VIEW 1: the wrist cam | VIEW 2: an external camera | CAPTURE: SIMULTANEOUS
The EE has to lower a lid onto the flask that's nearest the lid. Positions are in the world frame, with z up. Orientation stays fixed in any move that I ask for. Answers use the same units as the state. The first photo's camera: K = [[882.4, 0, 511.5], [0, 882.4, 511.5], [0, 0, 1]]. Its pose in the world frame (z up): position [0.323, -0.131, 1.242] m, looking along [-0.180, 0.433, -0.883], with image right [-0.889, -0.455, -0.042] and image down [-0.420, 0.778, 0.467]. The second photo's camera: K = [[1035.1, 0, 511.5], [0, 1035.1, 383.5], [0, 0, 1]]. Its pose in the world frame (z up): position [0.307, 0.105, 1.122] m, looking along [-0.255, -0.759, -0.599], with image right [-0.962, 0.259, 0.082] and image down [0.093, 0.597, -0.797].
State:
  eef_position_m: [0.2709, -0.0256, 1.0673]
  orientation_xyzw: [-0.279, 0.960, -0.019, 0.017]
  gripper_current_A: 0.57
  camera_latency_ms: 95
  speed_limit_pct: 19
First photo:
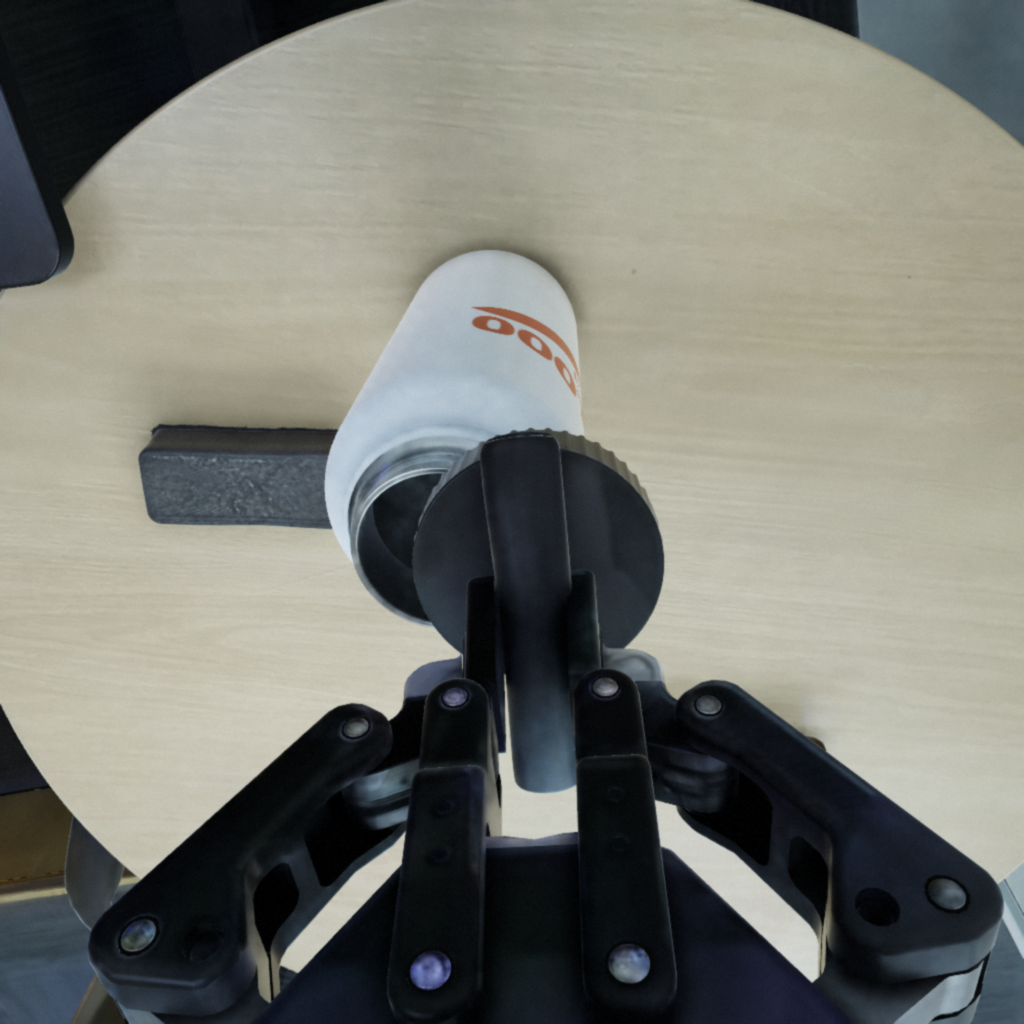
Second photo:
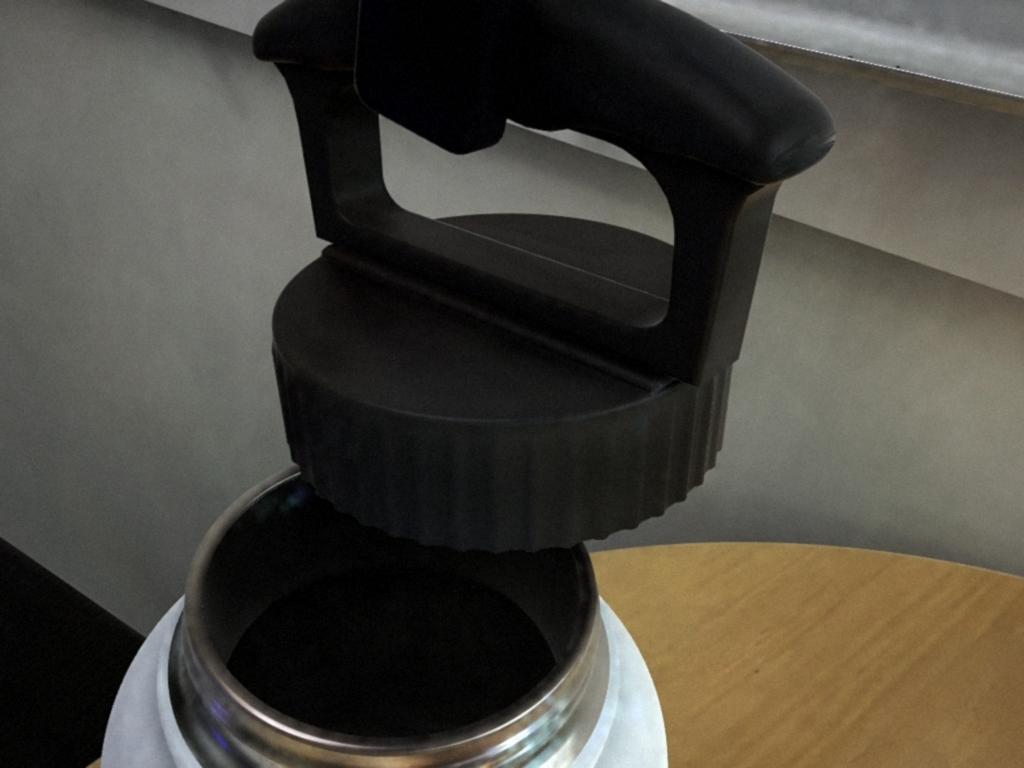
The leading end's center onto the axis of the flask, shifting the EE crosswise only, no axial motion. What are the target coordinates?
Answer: [0.2924, -0.0037, 1.0673]
